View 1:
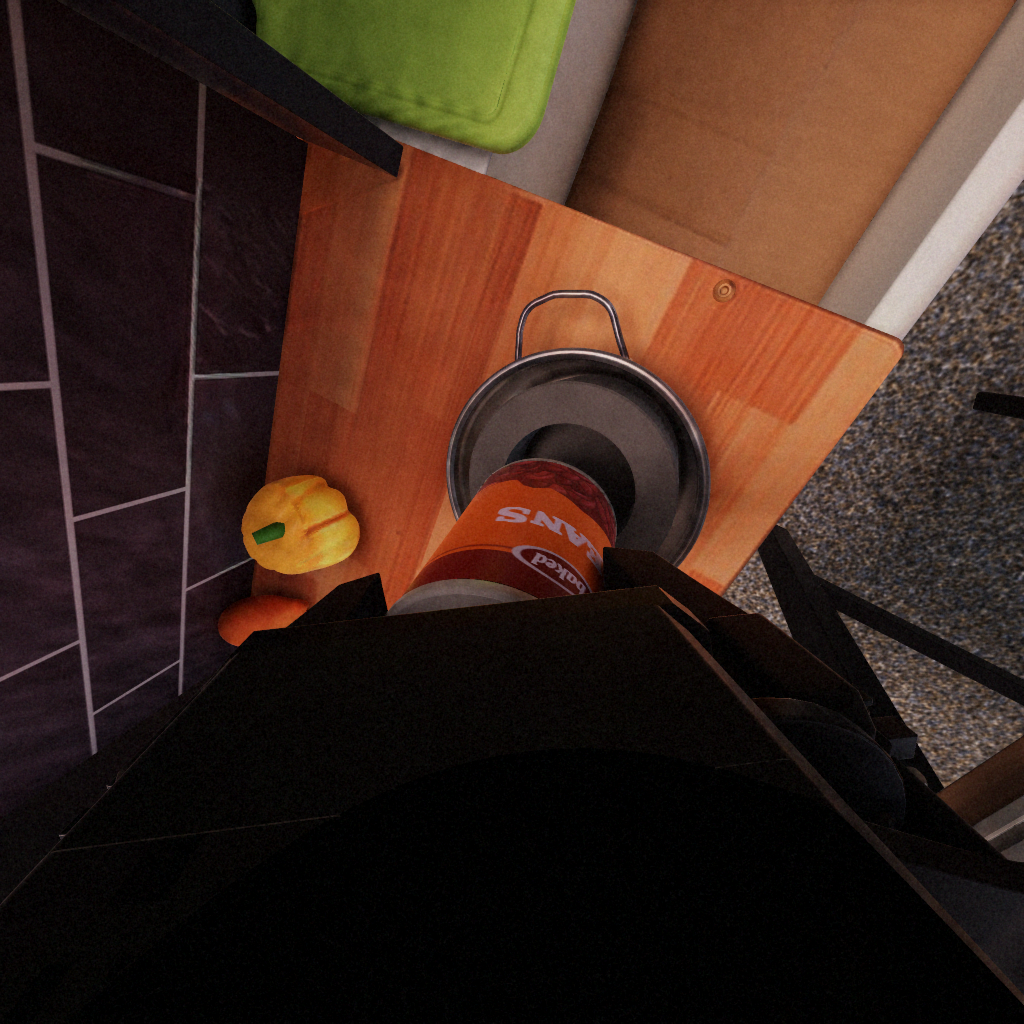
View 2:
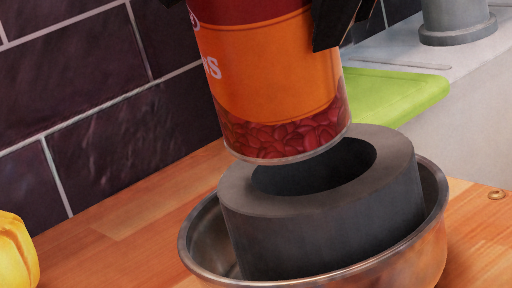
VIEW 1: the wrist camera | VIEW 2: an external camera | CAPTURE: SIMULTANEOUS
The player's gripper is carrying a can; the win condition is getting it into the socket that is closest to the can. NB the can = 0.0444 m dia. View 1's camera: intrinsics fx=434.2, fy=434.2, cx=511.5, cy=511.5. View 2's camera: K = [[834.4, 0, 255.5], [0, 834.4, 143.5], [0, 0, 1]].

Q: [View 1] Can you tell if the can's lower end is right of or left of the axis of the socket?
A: Left

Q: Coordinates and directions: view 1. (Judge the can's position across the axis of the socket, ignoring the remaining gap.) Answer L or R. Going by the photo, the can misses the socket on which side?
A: L

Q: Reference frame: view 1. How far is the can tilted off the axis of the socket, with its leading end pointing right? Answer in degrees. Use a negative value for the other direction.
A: -6

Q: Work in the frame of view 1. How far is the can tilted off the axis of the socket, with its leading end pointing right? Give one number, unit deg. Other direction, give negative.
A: -6

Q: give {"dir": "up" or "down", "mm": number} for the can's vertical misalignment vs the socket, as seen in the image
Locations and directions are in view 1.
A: {"dir": "down", "mm": 6.2}

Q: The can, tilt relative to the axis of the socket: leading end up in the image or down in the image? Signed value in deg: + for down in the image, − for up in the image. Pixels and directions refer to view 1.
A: -7
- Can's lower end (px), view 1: (542, 526)
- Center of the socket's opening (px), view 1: (564, 491)
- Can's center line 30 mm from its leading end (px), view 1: (520, 584)
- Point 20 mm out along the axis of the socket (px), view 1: (549, 511)
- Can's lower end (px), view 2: (287, 128)
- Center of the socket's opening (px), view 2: (313, 164)
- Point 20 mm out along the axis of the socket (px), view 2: (300, 113)
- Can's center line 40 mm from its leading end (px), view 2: (263, 22)
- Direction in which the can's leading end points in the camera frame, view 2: [0.21, 0.83, 0.52]
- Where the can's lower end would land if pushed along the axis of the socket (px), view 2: (298, 173)
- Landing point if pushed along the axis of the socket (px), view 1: (556, 508)

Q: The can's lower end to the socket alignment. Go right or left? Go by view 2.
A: Right
